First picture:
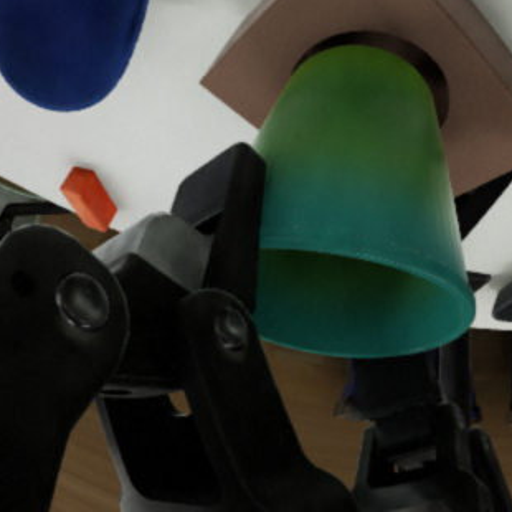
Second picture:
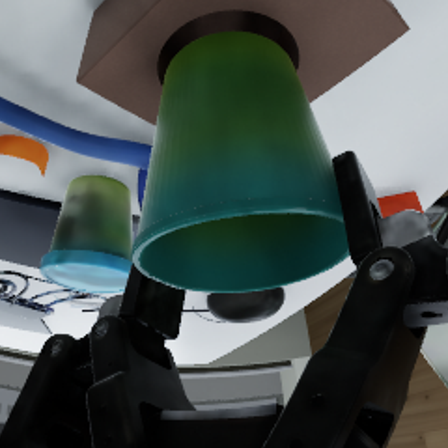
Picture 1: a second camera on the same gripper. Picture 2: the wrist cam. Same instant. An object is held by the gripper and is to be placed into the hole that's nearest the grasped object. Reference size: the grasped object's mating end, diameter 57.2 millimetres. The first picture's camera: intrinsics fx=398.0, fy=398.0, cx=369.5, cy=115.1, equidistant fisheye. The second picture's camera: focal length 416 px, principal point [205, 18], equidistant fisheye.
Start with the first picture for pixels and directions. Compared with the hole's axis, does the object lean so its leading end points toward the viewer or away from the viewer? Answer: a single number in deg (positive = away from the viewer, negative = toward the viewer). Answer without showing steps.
1
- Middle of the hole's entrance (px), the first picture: [368, 102]
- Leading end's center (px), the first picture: [359, 106]
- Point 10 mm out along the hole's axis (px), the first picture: [365, 121]
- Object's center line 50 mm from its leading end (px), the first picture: [340, 225]
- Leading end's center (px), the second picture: [229, 79]
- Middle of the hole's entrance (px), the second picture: [229, 68]
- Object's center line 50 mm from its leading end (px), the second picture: [241, 186]
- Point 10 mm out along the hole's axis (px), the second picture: [231, 86]
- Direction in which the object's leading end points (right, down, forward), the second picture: [-0.04, -0.58, 0.81]
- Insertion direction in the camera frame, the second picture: [-0.06, -0.59, 0.81]
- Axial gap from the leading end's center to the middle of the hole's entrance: 3.2 mm
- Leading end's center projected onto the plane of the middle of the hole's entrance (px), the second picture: [228, 74]
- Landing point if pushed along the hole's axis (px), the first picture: [360, 101]

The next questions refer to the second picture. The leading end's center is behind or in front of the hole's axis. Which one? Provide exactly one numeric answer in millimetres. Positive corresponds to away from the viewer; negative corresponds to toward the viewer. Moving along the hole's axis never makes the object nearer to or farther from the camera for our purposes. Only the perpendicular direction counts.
2.8

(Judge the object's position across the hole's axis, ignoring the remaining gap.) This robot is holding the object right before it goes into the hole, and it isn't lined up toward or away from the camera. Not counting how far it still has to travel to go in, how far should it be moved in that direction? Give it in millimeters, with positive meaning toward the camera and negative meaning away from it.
+2.8 mm
